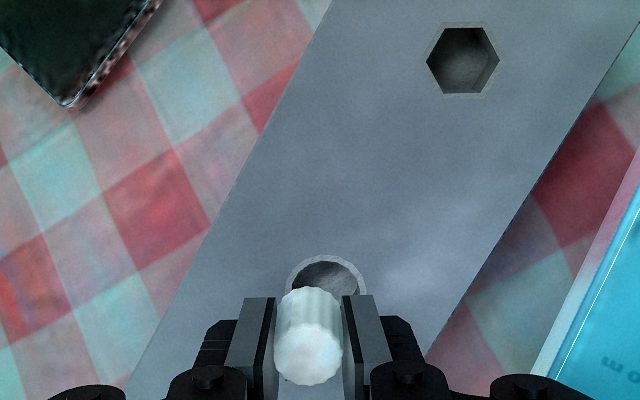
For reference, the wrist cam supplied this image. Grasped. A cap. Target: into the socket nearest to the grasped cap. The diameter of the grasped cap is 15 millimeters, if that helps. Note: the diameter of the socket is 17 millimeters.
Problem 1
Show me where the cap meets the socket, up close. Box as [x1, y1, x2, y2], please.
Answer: [230, 240, 390, 400]
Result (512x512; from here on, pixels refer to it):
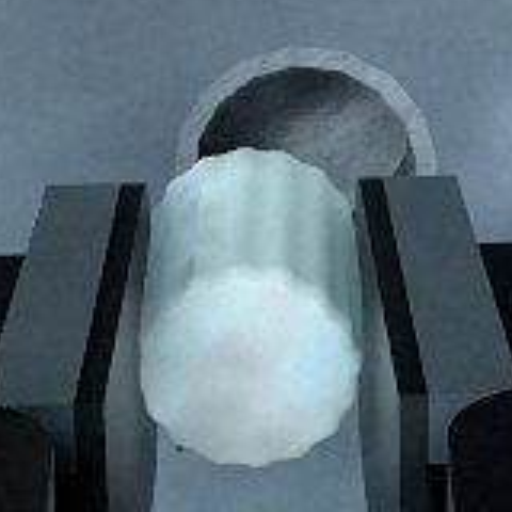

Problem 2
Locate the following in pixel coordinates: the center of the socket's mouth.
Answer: (305, 171)

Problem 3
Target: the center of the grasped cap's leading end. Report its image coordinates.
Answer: (253, 240)

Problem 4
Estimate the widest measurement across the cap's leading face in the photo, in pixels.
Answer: 211 px

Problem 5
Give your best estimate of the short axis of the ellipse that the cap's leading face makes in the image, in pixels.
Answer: 189 px

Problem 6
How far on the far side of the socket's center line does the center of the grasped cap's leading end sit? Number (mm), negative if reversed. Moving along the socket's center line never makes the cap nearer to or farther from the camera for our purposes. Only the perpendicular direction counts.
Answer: 0

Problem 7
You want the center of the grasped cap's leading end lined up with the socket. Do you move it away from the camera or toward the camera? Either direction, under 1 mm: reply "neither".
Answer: neither

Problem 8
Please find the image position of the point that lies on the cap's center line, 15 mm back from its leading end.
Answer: (249, 345)

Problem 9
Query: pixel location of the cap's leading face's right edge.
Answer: (358, 243)

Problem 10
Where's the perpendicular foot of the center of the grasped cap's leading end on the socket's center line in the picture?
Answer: (304, 244)

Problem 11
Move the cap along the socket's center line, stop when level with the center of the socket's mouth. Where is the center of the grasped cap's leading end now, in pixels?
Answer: (258, 167)

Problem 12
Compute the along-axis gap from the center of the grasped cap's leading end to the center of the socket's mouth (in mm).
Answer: 14 mm

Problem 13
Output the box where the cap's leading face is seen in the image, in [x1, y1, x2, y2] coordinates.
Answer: [147, 143, 358, 334]

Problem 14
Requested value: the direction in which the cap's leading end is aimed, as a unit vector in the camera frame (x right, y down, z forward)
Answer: [0.00, -0.30, 0.95]

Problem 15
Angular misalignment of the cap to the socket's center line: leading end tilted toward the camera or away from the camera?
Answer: Toward

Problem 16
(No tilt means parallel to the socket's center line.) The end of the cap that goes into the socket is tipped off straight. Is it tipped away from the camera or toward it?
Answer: toward

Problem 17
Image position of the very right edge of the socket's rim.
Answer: (416, 176)
